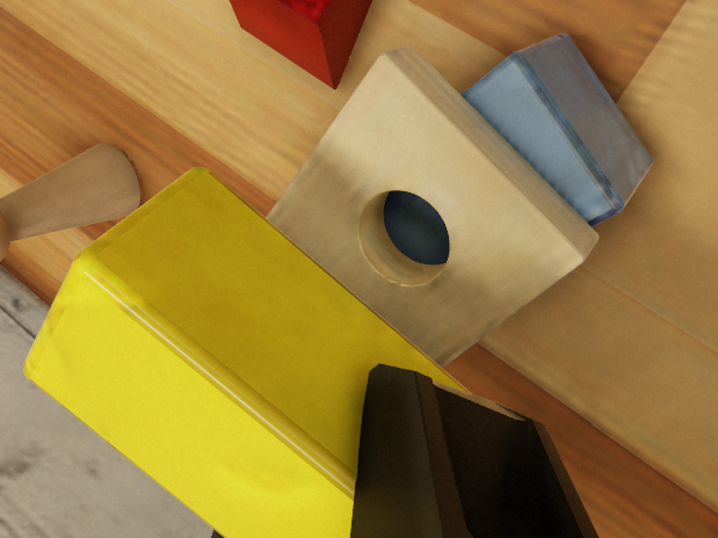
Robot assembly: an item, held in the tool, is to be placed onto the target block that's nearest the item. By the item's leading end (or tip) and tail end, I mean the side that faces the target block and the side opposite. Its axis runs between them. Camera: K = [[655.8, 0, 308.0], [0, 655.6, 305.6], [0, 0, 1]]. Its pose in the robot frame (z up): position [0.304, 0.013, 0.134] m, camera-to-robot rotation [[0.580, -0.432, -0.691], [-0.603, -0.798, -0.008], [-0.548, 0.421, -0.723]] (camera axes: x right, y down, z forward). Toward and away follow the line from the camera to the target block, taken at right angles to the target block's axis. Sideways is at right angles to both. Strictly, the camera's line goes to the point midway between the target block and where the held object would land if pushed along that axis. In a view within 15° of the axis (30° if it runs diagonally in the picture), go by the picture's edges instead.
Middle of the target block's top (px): (399, 239)
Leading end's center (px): (309, 339)
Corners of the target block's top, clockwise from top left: (380, 48), (589, 261), (413, 391), (257, 223)
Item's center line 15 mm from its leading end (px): (269, 399)
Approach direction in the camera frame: [0.55, -0.42, 0.72]
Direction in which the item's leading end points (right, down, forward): [0.39, -0.54, 0.75]
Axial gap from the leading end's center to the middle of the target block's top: 19.9 mm
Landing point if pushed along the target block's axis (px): (369, 290)
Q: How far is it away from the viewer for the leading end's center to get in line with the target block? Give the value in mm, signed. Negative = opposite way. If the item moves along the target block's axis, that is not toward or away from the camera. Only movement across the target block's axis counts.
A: -12.1
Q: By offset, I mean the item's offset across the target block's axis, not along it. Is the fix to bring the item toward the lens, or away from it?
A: Toward the lens, 12.1 mm.
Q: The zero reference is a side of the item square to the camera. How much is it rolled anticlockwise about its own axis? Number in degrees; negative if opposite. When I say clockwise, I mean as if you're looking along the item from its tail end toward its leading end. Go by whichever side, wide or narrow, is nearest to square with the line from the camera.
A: -9
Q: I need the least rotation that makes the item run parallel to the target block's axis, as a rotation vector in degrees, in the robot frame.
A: [-11, -3, 0]
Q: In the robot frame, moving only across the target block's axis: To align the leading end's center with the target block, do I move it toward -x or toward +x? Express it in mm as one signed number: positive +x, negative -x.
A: +11.9
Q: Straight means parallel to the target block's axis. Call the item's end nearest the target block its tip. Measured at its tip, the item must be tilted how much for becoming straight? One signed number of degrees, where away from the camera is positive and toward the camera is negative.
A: -3°
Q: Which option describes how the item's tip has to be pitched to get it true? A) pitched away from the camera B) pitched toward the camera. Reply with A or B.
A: B
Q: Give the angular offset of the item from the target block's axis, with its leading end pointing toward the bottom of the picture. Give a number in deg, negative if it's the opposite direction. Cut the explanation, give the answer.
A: -11
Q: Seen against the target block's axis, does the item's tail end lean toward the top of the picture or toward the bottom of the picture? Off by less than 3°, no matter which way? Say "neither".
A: Down
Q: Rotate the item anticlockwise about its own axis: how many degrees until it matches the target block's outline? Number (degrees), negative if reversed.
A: +1
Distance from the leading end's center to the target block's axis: 12.6 mm
